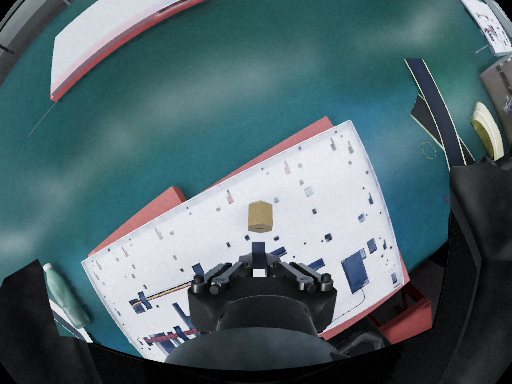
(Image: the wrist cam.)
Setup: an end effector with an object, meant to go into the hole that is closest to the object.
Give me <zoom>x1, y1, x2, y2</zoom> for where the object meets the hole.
<zoom>220, 200, 320, 300</zoom>
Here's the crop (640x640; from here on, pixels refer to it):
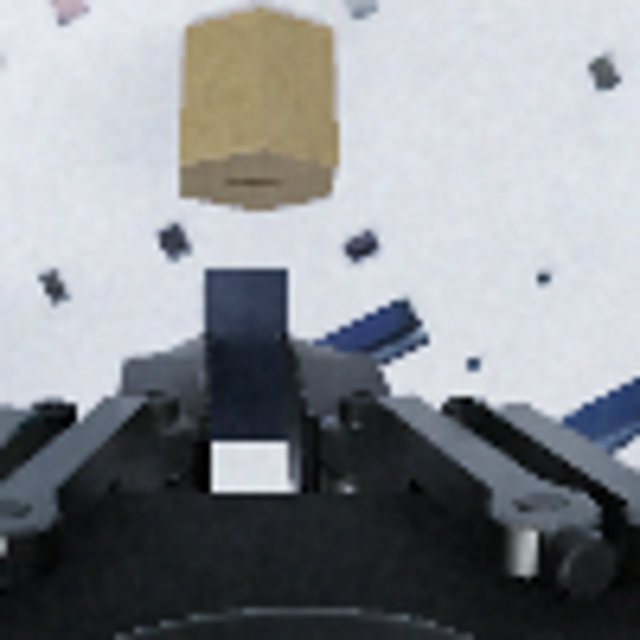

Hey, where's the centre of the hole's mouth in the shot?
[257, 183]

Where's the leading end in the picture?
[245, 266]

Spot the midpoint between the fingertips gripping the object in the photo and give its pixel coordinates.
[244, 348]

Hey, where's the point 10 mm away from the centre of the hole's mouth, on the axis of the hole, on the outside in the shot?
[257, 234]

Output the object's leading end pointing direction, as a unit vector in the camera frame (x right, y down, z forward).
[0.01, -0.89, 0.45]

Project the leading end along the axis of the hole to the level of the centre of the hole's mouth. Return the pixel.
[246, 179]

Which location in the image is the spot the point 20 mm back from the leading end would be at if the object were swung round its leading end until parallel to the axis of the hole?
[244, 375]

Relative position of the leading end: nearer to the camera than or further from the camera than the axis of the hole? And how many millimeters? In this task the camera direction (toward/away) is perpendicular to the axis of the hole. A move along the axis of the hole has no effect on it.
Hard to tell from this view: probably between 12.0 mm nearer and 2.0 mm further. A closer look or another angle would help.

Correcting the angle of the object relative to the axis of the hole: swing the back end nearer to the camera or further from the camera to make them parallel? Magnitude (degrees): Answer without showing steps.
5° nearer
